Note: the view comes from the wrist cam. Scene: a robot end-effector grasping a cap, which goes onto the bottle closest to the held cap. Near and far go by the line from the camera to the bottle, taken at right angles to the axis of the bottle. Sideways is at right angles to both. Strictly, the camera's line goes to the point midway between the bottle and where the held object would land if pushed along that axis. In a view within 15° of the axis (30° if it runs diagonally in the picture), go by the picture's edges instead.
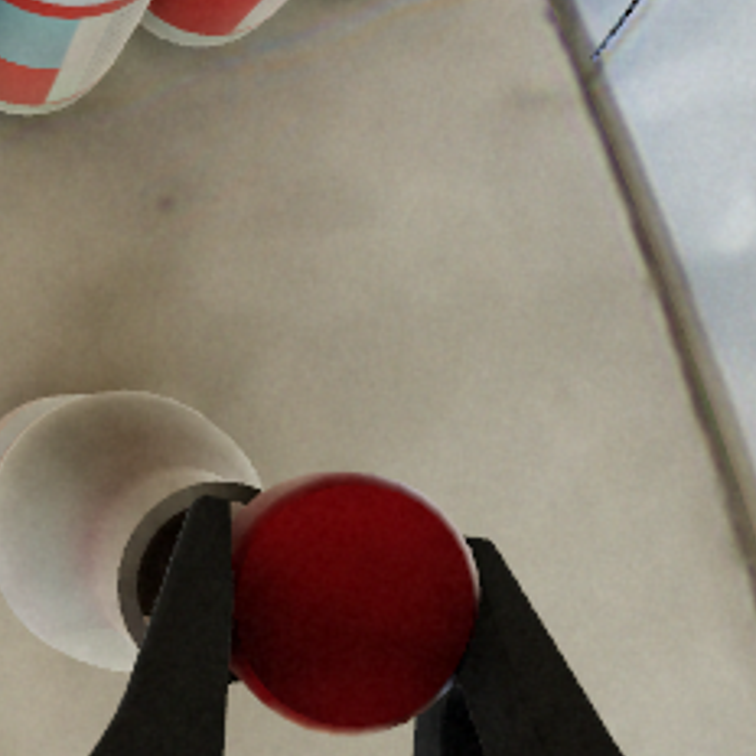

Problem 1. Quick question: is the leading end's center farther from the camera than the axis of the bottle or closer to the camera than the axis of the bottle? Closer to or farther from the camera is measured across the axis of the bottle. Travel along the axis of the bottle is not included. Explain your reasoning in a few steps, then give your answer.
Leading end at (328, 594), bottle at (219, 584)
Gap along the axis ≈ 3.2 mm
Pushed straight on, it lands at (318, 590)
Its miss has a component of 90.8 px farther from the camera
Scale that way ≈ 9.16 px/mm
Offset = 90.8 / 9.16 = 9.9 mm
Final answer: farther
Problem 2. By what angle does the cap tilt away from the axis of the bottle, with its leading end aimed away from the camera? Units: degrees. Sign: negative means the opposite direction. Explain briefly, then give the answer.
If it were straight, the cap would be seen about 21° from end-on
It's seen about 11° from end-on
Its back end leans 21 - 11 = 10° closer to the camera, so its leading end points farther from the camera
Final answer: 10
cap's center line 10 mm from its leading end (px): (347, 603)
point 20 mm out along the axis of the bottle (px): (276, 617)
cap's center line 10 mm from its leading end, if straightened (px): (363, 610)
